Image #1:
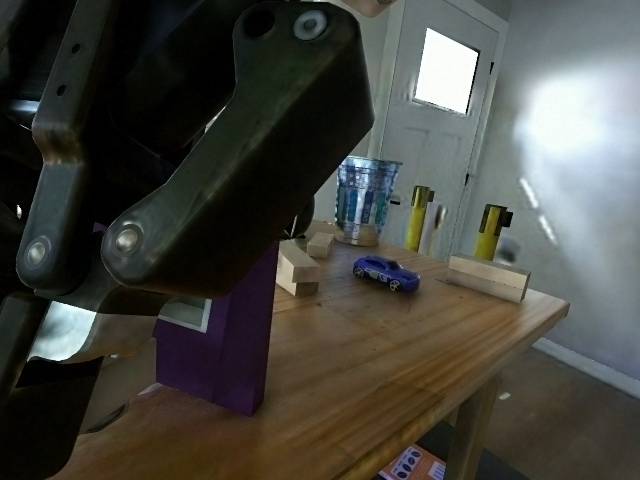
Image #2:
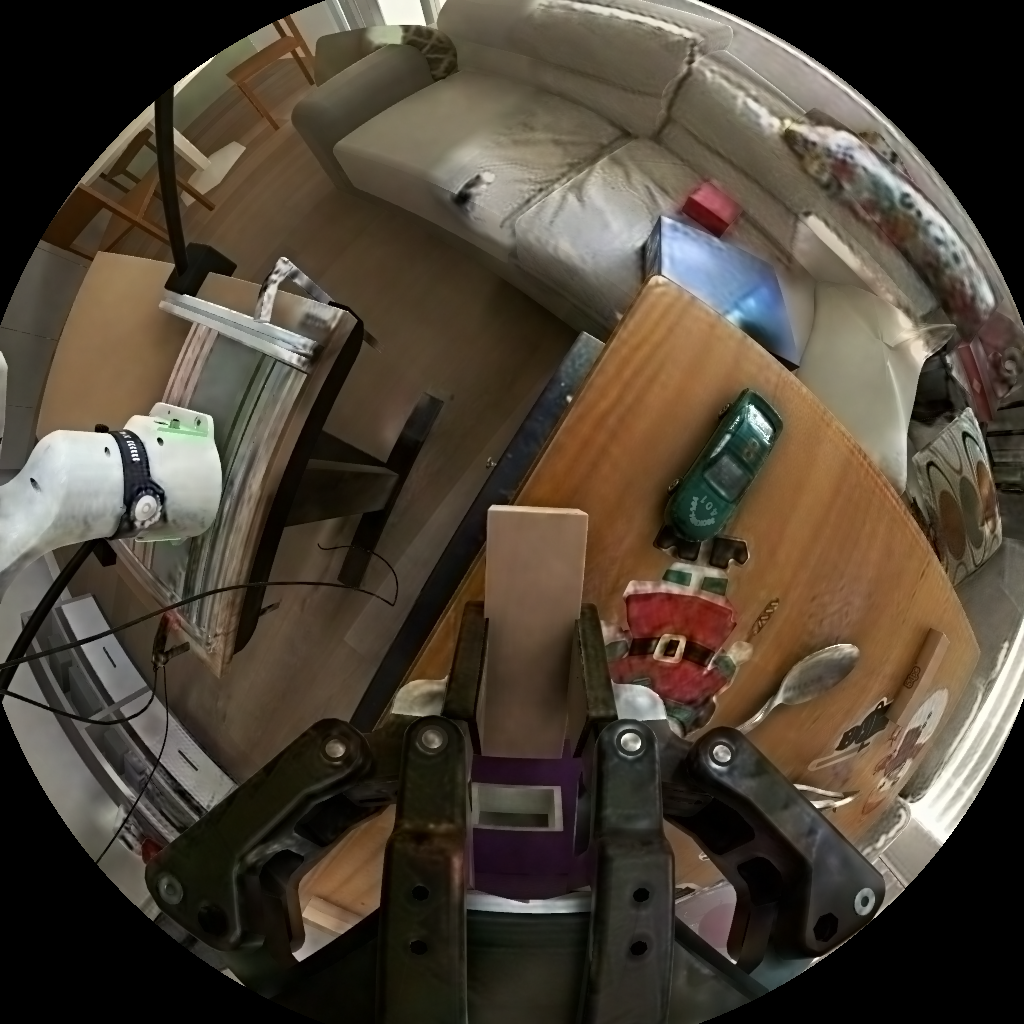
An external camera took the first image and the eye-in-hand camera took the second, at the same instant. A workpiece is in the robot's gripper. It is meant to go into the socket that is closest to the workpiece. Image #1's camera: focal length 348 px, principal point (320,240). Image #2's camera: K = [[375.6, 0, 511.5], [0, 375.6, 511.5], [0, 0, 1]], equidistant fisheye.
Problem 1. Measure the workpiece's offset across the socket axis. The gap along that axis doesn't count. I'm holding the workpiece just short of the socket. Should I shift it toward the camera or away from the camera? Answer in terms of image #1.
I should shift it toward the camera.
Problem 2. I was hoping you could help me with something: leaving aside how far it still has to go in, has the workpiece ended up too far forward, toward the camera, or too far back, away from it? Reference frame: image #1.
back
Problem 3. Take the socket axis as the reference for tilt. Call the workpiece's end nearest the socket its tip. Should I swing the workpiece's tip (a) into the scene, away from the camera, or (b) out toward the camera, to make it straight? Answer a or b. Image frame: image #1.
a
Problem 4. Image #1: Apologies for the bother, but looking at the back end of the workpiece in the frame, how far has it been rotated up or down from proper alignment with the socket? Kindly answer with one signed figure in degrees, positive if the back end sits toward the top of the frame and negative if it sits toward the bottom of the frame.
-9°
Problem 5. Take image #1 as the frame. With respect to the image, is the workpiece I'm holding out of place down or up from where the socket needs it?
down
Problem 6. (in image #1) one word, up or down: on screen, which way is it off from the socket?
down
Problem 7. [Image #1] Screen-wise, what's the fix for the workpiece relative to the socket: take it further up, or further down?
Take it further up on the screen.
